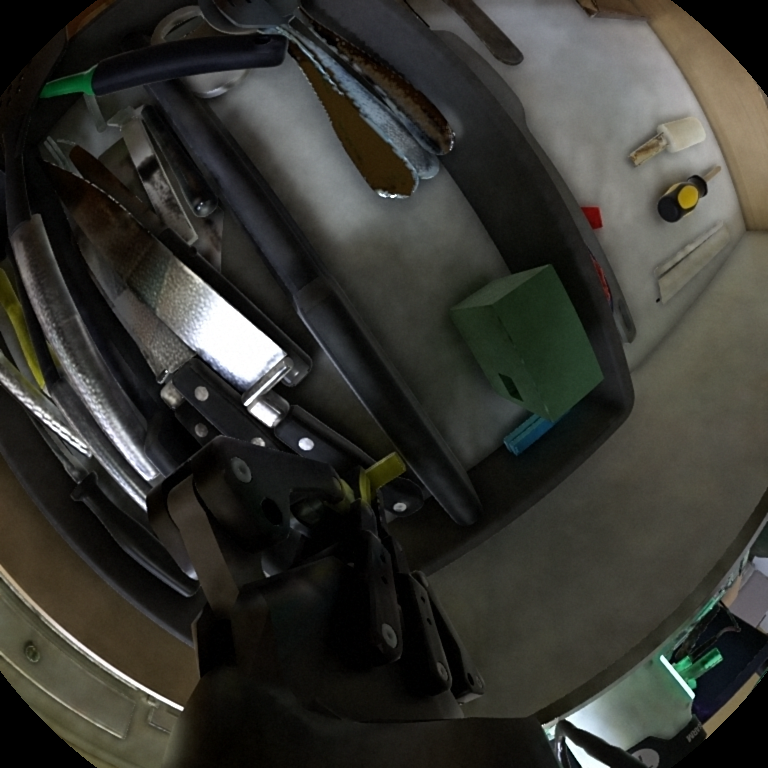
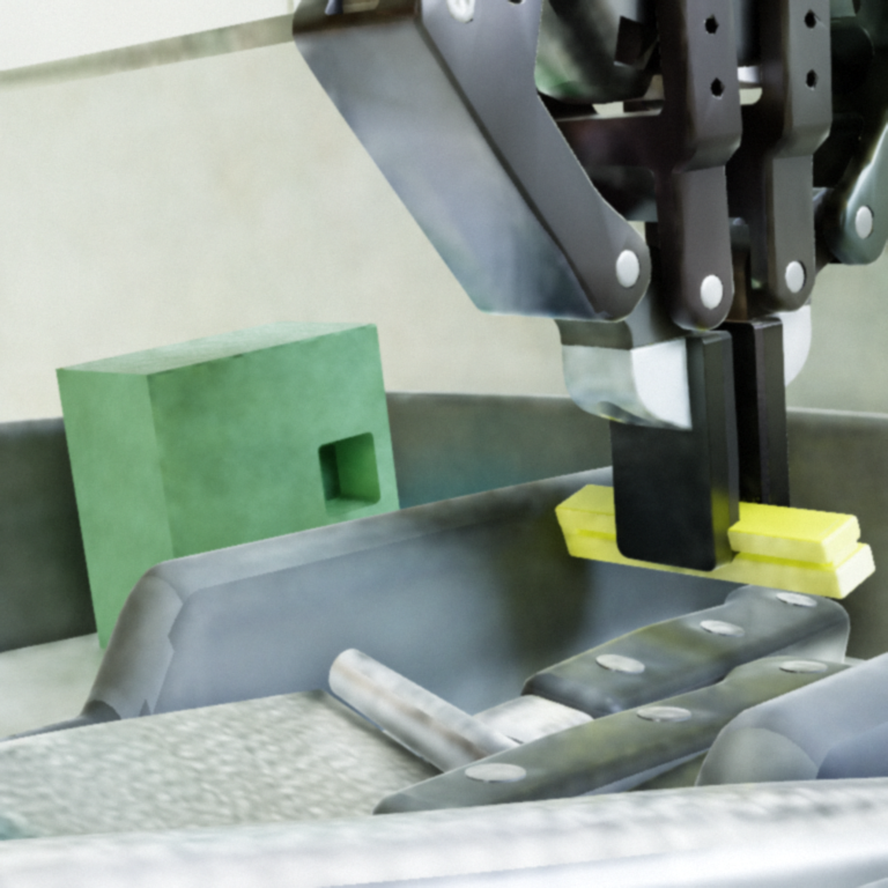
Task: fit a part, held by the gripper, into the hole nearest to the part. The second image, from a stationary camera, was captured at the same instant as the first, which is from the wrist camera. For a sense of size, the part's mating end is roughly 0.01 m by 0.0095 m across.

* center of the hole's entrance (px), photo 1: (510, 387)
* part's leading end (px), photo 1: (400, 460)
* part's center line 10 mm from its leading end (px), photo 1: (383, 471)
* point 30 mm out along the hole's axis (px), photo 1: (460, 424)
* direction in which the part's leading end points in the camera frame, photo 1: [0.83, -0.56, -0.03]
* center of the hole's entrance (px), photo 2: (350, 474)
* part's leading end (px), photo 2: (577, 520)
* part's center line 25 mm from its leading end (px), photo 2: (687, 535)
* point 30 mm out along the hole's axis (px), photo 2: (451, 486)
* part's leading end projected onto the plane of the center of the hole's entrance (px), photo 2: (349, 490)
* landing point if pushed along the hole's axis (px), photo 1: (507, 385)

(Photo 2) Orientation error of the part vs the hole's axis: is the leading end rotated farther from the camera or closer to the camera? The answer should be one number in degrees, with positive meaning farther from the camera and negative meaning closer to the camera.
0

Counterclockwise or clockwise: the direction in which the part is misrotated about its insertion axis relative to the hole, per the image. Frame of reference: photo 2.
counterclockwise

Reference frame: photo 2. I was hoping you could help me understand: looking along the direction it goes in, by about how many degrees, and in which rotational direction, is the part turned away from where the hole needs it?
14° counterclockwise

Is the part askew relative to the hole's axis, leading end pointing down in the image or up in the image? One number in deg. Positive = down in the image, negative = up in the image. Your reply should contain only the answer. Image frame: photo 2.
0

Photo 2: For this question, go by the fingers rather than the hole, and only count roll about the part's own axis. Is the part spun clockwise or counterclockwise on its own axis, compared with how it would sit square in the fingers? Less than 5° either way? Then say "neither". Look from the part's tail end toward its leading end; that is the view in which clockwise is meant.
counterclockwise

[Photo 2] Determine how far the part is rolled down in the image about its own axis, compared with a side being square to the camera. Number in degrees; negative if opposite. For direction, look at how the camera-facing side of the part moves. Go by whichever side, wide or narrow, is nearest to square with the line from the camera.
34

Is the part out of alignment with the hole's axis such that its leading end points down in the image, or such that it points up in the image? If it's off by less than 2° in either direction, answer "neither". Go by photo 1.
neither
